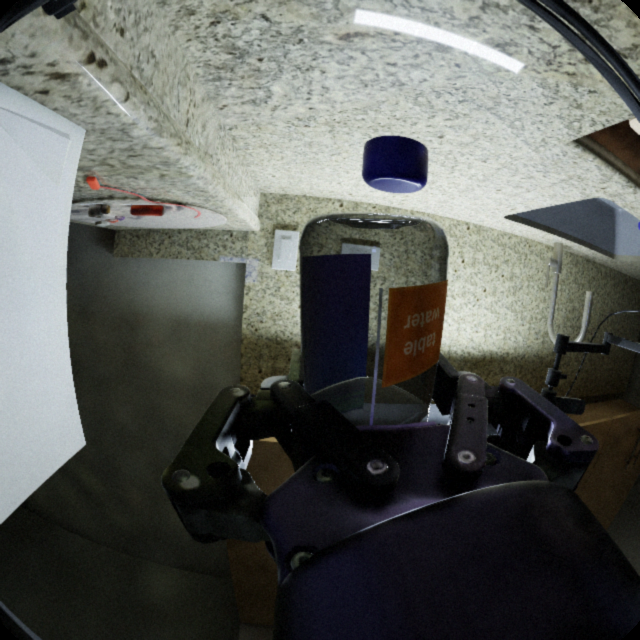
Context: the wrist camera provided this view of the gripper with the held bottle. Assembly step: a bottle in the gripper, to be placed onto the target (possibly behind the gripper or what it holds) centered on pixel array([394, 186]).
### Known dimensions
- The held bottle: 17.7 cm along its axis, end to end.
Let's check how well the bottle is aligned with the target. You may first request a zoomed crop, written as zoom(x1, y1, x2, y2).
zoom(220, 130, 560, 470)
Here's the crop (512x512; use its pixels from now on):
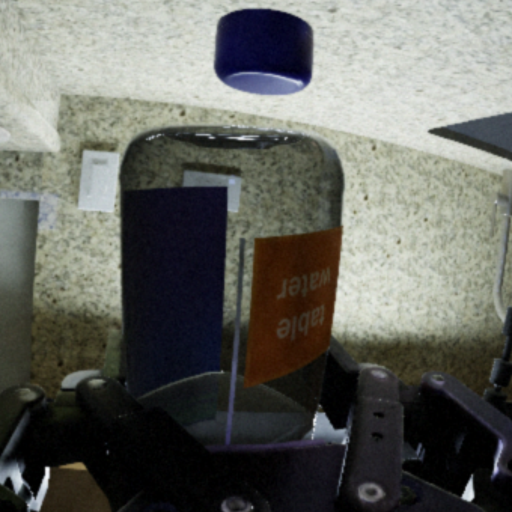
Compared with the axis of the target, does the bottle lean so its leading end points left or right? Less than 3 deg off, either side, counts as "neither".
Left
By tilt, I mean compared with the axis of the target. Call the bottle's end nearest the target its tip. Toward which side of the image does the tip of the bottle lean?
Left
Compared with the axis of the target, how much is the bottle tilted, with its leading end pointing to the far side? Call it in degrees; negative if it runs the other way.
-9
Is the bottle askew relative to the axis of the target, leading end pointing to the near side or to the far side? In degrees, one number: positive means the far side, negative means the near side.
-9
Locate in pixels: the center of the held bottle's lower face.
(234, 129)
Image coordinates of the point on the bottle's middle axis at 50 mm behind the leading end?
(228, 287)
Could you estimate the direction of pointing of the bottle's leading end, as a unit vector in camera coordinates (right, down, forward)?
[0.00, -0.96, -0.29]
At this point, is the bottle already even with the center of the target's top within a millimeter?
No
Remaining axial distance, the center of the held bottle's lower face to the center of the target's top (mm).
15.2 mm
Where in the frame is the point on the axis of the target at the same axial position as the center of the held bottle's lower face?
(258, 132)
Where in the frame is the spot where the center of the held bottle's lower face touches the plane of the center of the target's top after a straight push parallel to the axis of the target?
(237, 82)
